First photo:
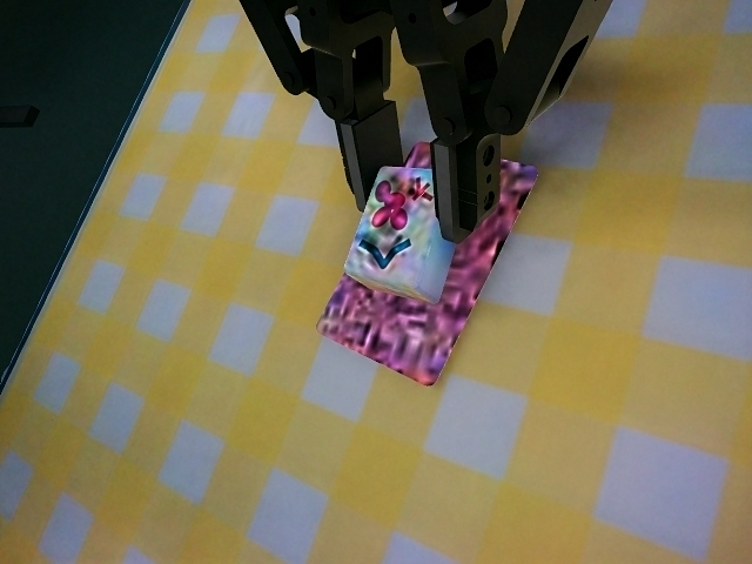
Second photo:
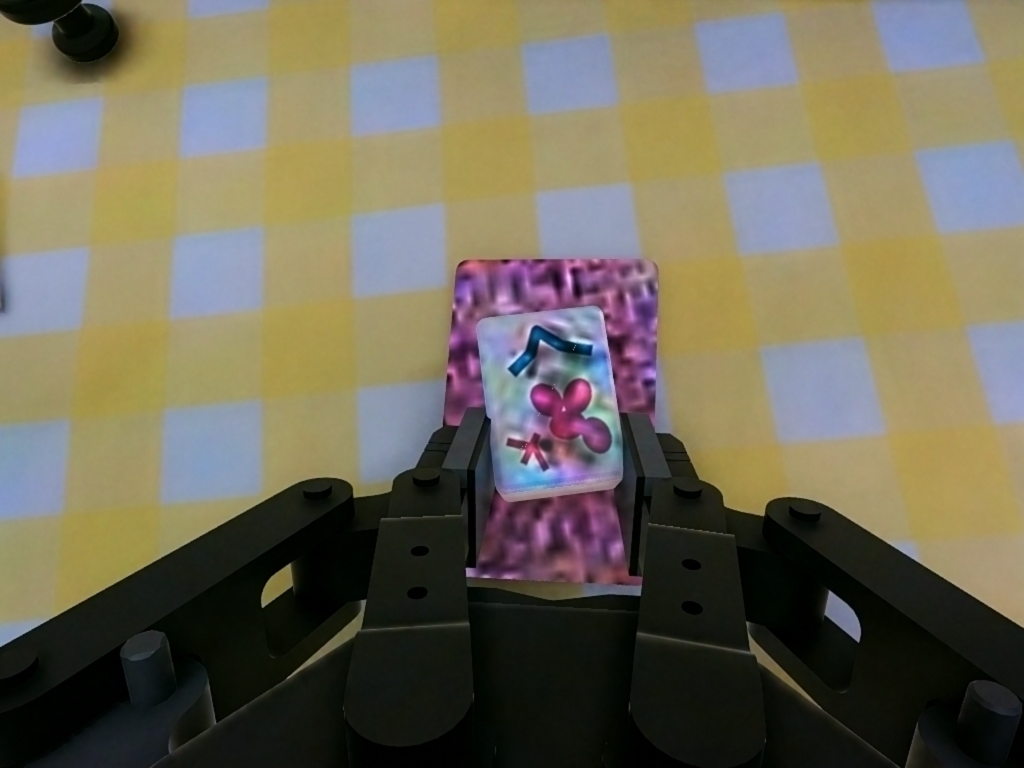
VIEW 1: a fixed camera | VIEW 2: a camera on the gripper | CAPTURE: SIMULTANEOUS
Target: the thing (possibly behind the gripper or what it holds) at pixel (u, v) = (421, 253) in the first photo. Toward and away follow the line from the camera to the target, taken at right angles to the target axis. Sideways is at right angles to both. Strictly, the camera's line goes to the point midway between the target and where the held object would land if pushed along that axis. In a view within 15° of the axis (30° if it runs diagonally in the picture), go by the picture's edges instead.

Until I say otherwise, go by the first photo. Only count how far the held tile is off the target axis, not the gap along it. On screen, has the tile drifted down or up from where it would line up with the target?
Up
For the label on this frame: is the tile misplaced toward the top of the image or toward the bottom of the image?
Top
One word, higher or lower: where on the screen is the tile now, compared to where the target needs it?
higher
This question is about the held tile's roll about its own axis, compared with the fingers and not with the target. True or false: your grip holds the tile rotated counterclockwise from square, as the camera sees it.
True
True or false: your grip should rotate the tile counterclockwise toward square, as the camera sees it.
False
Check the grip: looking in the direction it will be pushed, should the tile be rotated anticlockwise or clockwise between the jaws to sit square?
It should be rotated clockwise between the jaws.
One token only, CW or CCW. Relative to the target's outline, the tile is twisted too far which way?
CCW
